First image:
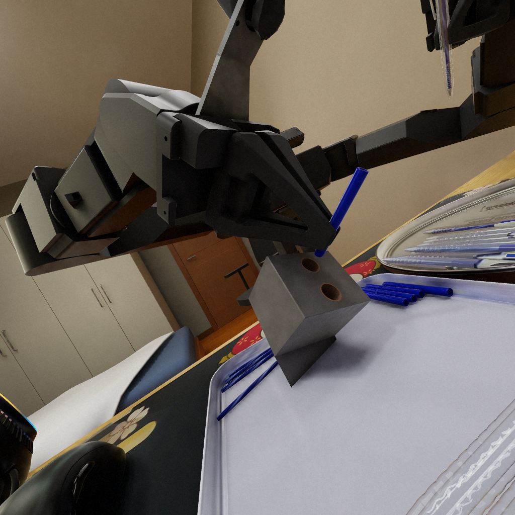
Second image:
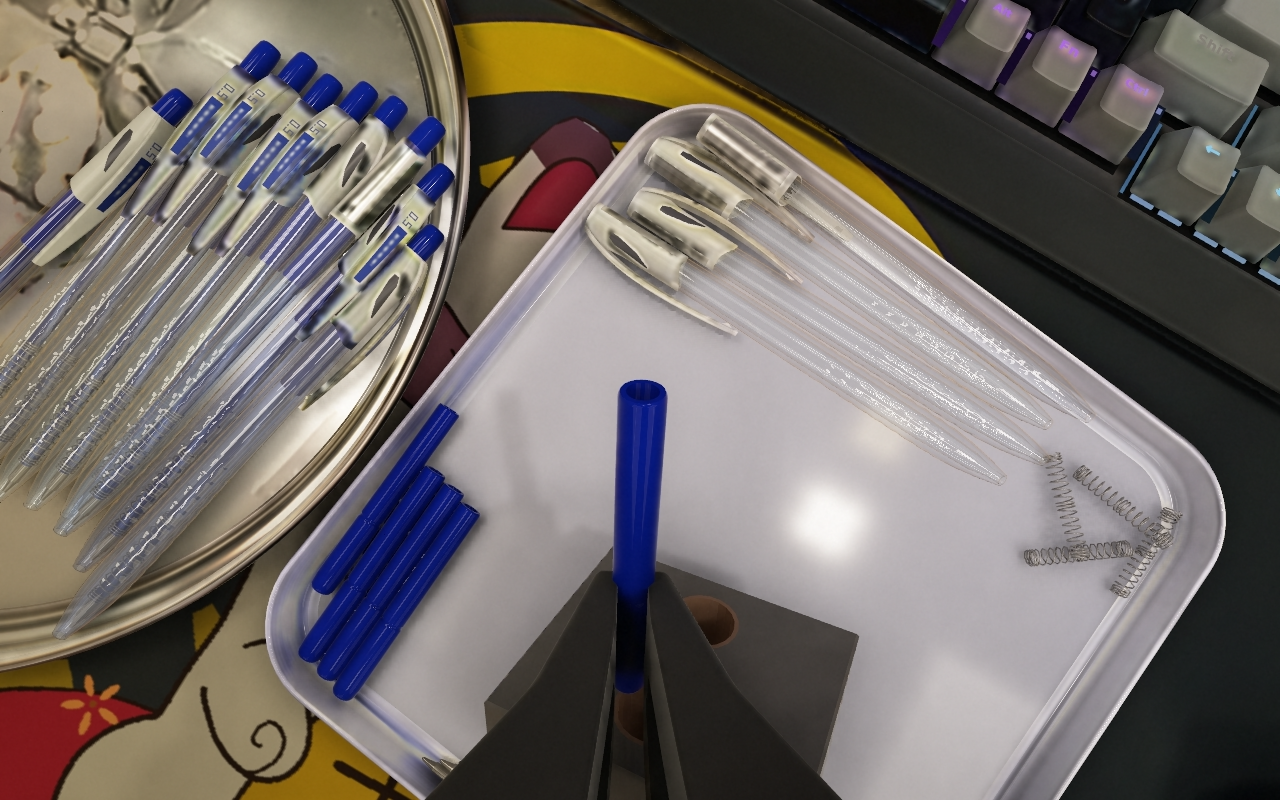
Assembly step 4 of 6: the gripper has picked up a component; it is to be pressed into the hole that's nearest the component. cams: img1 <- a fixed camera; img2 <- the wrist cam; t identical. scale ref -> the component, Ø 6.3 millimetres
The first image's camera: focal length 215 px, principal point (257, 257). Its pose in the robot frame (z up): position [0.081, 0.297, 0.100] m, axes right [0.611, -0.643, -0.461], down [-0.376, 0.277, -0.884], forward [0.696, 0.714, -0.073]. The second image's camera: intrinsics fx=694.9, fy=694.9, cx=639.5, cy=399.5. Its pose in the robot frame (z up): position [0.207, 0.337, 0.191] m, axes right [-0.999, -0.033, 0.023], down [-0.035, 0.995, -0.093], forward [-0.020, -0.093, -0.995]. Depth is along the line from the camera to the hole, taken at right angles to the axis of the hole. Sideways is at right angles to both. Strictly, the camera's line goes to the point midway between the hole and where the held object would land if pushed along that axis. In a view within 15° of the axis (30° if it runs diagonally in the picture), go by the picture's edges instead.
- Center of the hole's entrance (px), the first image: (310, 264)
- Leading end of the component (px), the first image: (317, 255)
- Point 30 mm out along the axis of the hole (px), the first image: (333, 228)
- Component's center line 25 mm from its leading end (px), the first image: (334, 222)
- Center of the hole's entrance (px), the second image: (653, 709)
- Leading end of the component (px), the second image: (628, 681)
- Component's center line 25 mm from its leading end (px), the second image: (633, 573)
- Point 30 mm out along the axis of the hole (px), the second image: (663, 574)
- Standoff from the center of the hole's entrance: 7 mm
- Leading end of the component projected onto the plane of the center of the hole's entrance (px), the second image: (627, 708)
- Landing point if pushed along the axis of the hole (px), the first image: (313, 262)

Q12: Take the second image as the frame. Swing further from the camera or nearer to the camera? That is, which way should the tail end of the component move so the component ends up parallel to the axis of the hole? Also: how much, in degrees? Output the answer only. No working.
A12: 4° further

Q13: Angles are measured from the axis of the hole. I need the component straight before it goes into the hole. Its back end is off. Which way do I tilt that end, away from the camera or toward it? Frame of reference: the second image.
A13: Away from the camera.

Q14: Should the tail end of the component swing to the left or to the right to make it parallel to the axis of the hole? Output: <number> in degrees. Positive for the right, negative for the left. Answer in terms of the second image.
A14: 0

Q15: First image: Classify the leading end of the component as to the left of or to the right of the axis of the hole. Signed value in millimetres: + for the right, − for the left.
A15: 1
